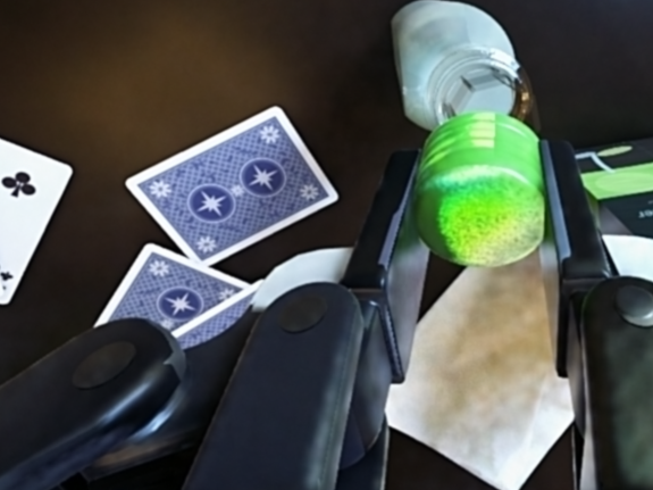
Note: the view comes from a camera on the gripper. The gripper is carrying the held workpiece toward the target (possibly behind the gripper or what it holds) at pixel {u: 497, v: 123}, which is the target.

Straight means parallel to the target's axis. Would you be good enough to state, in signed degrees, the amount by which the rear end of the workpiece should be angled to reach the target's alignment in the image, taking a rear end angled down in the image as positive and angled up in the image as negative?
-16°
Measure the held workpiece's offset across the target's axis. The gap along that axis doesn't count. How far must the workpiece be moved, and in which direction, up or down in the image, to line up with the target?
7 mm up
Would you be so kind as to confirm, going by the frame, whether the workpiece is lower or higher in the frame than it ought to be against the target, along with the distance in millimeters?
Lower, 7 mm
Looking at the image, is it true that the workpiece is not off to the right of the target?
Yes
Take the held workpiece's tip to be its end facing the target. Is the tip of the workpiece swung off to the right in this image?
Yes.
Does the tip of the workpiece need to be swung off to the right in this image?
No.
